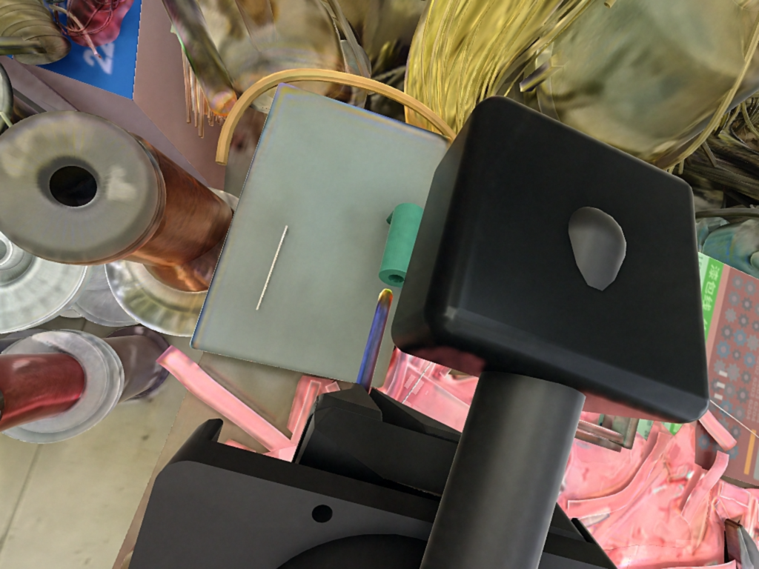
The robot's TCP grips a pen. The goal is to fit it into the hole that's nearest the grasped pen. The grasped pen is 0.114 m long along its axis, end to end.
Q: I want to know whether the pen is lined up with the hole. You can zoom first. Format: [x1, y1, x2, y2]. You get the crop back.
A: [340, 260, 440, 360]
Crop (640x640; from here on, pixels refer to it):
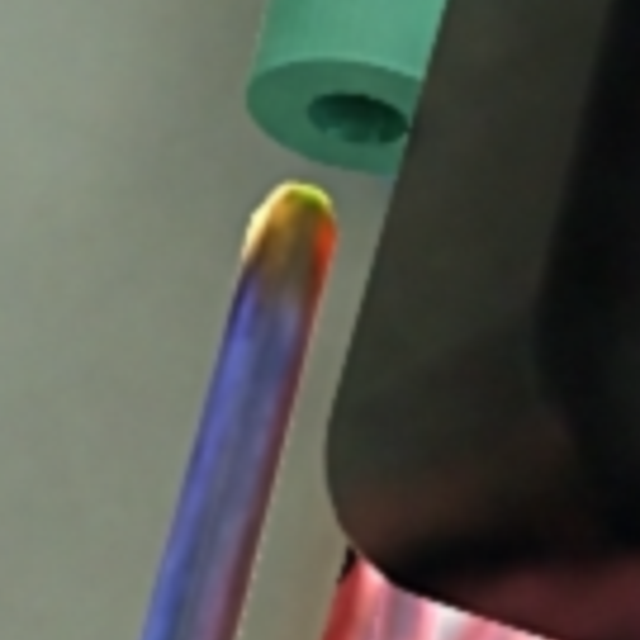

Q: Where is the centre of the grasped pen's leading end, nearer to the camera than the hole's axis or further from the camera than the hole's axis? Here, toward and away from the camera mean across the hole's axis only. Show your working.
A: Leading end at (303, 195), hole at (357, 119)
Gap along the axis ≈ 7.5 mm
Pushed straight in, it lands at (317, 129)
Its miss has a component of 18.0 px further from the camera
Scale that way ≈ 4.79 px/mm
Offset = 18.0 / 4.79 = 3.8 mm
=> further

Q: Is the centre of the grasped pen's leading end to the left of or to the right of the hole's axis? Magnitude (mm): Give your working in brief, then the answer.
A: Leading end at (303, 195), hole at (357, 119)
Gap along the axis ≈ 7.5 mm
Pushed straight in, it lands at (317, 129)
Its miss has a component of 37.0 px to the left
Scale that way ≈ 10.11 px/mm
Offset = 37.0 / 10.11 = 3.7 mm
=> 3.7 mm left

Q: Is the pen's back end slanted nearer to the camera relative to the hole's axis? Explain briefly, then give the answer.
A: If it were straight, the pen would be seen about 64° from end-on
It's seen about 68° from end-on
Its back end leans 68 - 64 = 4° further from the camera, so its leading end points nearer to the camera
=> no
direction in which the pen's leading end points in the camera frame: [0.24, -0.89, 0.38]
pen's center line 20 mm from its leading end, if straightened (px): (262, 382)
